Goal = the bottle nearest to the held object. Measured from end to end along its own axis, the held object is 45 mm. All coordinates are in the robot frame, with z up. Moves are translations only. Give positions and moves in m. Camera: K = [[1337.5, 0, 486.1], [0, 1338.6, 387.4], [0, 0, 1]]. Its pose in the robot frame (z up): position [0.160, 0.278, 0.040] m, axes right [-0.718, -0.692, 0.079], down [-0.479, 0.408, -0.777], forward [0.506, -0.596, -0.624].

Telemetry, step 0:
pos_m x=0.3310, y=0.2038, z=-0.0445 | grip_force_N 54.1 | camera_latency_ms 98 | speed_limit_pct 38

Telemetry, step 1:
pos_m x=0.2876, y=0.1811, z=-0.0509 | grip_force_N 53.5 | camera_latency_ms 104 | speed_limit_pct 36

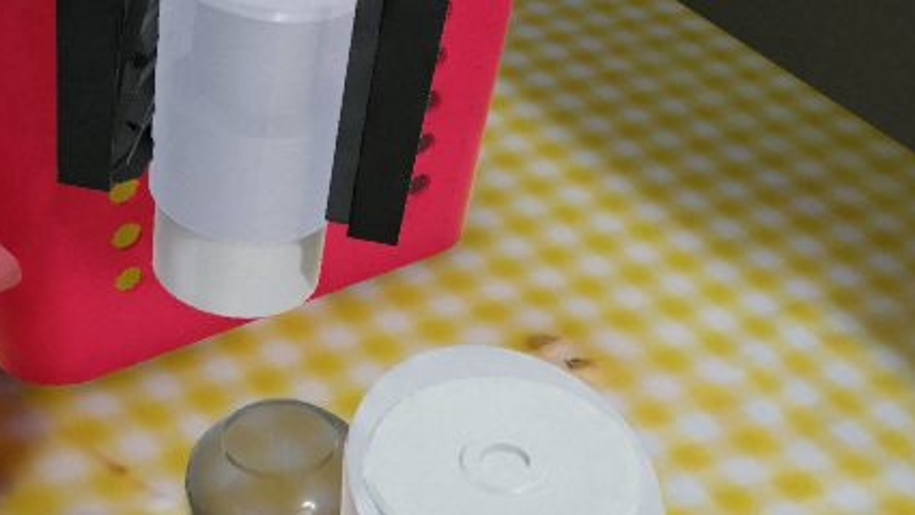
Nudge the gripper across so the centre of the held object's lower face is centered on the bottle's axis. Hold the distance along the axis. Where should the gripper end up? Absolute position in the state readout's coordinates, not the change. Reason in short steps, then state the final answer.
Now at x=0.2876, y=0.1811, z=-0.0509
Move by x=-0.0028, y=-0.0047, z=0.0000
x: 0.2876 - 0.0028 = 0.2848
y: 0.1811 - 0.0047 = 0.1764
z: -0.0509 + 0.0000 = -0.0509
=> x=0.2848, y=0.1764, z=-0.0509
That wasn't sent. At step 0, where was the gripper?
x=0.3310, y=0.2038, z=-0.0445
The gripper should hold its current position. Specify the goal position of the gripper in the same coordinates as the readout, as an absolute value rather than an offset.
x=0.2876, y=0.1811, z=-0.0509
